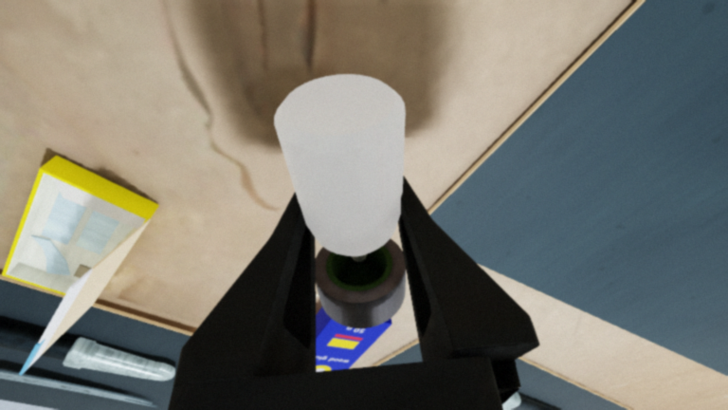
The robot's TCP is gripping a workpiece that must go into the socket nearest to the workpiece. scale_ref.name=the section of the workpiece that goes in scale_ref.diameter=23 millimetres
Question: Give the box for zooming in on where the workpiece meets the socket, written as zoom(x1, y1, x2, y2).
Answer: zoom(180, 20, 490, 330)
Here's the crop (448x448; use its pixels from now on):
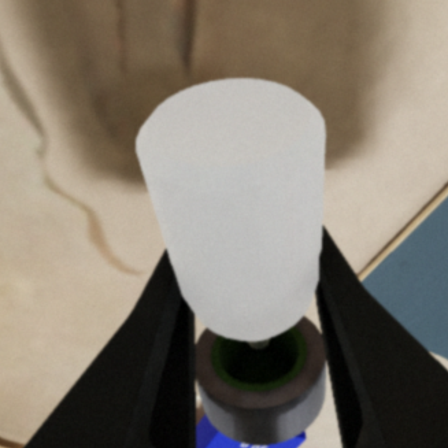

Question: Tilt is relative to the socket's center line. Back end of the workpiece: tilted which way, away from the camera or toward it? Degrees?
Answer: Toward the camera, 7°

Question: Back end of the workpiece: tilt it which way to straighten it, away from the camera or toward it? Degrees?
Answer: Away from the camera, 7°

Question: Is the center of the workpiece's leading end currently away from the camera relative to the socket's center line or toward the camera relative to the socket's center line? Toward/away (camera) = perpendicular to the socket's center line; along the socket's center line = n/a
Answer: Away

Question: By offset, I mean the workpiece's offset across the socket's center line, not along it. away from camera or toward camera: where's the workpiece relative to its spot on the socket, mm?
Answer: away from camera, 4 mm
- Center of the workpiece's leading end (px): (258, 339)
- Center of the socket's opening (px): (258, 350)
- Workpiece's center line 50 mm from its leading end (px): (244, 231)
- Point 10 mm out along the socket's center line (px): (256, 330)
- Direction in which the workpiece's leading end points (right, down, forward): [0.06, 0.67, 0.74]

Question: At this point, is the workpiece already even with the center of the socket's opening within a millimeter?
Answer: Yes
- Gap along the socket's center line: 0 mm
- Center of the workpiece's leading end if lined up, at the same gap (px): (258, 349)
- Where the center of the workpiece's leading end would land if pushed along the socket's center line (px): (258, 340)
